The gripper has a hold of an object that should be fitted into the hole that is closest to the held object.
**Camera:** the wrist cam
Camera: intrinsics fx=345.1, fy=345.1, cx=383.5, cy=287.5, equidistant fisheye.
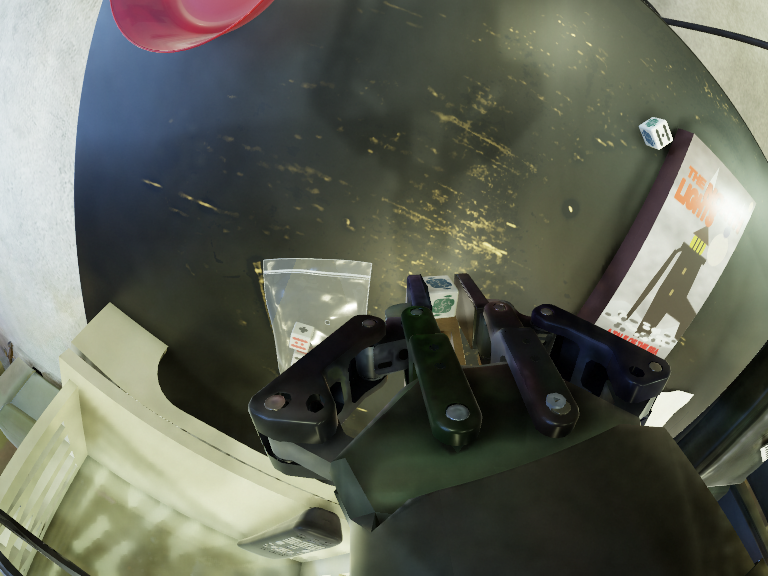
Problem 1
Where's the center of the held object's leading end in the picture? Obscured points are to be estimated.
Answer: (435, 309)
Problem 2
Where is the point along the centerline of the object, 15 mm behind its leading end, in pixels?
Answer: (439, 284)
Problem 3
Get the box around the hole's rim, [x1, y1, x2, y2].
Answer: [416, 329, 455, 354]
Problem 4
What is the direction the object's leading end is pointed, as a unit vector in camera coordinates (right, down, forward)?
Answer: [-0.03, 0.85, 0.52]
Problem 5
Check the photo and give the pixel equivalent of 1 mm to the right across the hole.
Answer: 1.8
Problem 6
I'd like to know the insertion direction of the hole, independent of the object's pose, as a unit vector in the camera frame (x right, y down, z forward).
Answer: [-0.02, 0.85, 0.52]
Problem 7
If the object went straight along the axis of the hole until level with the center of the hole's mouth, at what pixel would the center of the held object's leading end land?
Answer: (430, 346)
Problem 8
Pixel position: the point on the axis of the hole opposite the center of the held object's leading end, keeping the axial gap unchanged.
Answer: (440, 305)
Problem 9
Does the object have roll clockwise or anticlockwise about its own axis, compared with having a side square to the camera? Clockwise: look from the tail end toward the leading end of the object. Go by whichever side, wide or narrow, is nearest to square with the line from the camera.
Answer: Anticlockwise
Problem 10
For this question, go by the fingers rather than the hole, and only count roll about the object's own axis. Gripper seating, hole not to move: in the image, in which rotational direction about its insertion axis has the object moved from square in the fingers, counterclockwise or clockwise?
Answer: Counterclockwise
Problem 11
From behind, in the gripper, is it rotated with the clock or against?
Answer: against
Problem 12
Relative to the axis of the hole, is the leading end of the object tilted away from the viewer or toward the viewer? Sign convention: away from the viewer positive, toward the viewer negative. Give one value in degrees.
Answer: -0.1
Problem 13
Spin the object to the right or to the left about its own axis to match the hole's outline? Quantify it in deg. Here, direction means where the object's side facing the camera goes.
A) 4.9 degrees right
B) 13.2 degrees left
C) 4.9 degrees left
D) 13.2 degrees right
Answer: B
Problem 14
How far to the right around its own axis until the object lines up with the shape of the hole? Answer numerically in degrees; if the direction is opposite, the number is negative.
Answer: -13.2
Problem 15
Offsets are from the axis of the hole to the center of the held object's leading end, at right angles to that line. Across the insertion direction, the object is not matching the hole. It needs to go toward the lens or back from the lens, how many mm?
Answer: Back from the lens, 4 mm.
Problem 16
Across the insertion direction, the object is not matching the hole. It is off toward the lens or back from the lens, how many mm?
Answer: Toward the lens, 4 mm.
